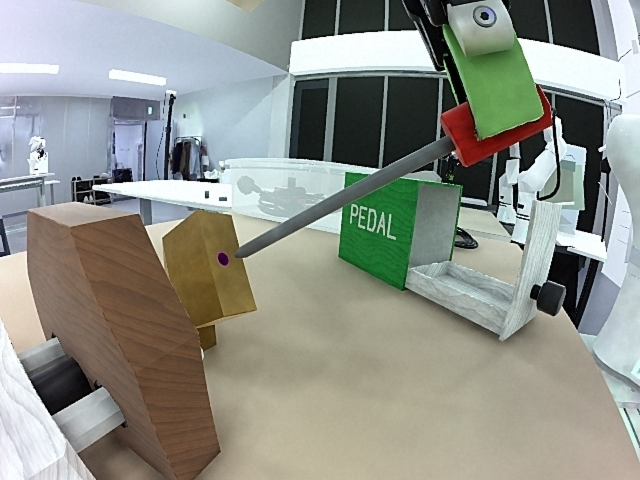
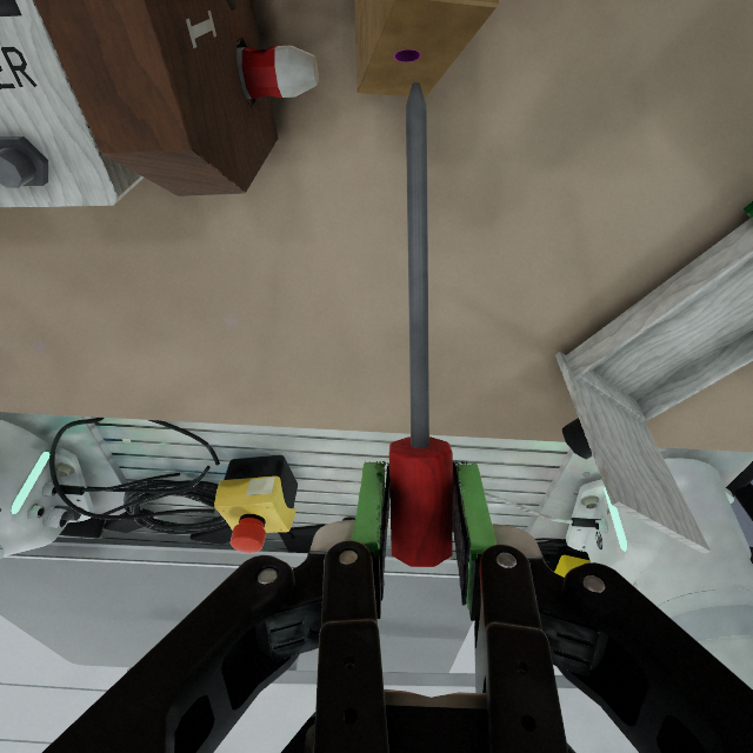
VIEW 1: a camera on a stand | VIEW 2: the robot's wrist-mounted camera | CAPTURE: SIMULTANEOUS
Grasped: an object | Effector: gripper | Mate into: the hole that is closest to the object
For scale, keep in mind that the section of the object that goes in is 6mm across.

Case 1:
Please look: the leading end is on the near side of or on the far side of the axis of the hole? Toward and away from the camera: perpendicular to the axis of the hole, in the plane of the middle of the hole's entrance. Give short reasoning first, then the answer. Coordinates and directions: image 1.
Image 1: leading end at (235, 256), hole at (223, 259)
Image 2: leading end at (415, 83), hole at (407, 56)
Let g be the gap along the axis, d the offset away from image 1's camera, and s the offset downward in image 1
s ≈ 1.7 mm
In image 1 it looks 6.0 mm out along the axis: 0.72 g + 0.7 d - 0.01 s = 6.0
In image 2 it looks 2.3 mm across the axis (right is positive): 1.0 d + 0.07 s = 2.3
Solving: g = 6.2 mm, d = 2.2 mm
So: far side
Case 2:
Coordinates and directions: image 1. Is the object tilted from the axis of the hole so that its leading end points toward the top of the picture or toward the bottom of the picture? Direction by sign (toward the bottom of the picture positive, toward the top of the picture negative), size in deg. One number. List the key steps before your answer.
Leading end at (235, 256)
50 mm back along its center line: (320, 209)
If it were straight, that would be at (321, 211)
The difference has a component of 2.0 px toward the top of the picture
At about 2.52 px/mm, that's 2.0 / 2.52 = 0.8 mm
Its back end leans asin(0.8 / 50) = 1° that way, so its leading end points toward the bottom of the picture
So: 1
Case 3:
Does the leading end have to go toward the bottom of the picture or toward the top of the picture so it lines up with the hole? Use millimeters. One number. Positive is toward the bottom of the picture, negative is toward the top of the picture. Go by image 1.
-1.7
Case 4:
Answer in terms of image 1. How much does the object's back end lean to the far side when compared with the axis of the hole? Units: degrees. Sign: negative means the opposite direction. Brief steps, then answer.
If it were straight, the object would be seen about 48° from end-on
It's seen about 49° from end-on
Its back end leans 49 - 48 = 1° to the far side, so its leading end points to the near side
So: 1
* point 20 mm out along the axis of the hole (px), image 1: (251, 243)
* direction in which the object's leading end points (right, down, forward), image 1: [-0.81, 0.40, 0.42]
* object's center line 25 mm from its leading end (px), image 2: (417, 177)
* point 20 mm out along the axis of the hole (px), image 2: (407, 134)
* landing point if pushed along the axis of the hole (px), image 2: (415, 58)
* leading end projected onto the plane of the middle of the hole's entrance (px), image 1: (227, 260)
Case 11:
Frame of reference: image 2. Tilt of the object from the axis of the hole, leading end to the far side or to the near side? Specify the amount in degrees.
1° to the far side
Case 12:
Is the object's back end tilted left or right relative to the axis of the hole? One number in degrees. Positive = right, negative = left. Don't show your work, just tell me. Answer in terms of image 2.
1
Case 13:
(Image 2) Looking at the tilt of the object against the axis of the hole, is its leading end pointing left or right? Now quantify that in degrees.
1° left
